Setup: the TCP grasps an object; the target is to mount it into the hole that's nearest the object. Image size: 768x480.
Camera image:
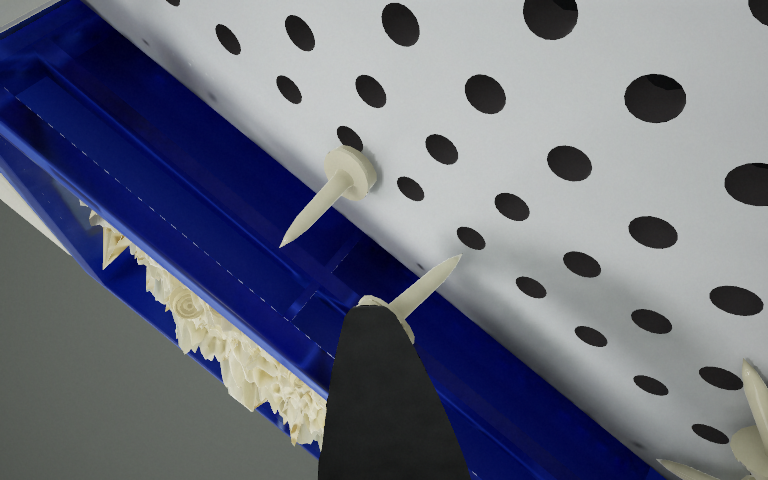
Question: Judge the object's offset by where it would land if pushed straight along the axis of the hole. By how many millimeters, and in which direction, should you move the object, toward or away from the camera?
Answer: 1.5 mm away from the camera
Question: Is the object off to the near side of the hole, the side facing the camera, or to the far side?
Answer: near
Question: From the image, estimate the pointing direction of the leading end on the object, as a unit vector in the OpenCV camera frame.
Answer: [0.72, -0.56, 0.41]
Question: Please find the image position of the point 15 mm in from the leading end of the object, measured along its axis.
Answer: x=429, y=282
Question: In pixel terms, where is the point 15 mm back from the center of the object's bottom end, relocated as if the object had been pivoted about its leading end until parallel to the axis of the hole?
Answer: x=437, y=289
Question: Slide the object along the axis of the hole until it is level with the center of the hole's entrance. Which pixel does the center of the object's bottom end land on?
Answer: x=473, y=237
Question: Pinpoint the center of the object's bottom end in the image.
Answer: x=463, y=253
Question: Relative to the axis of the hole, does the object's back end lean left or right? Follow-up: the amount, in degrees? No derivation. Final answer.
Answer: 12 deg left
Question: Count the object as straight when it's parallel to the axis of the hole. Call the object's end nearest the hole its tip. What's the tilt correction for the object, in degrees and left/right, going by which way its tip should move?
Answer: 12° left
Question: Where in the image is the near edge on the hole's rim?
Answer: x=476, y=230
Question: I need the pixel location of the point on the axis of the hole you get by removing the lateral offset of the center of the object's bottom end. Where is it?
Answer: x=460, y=254
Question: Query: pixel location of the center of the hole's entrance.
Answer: x=470, y=238
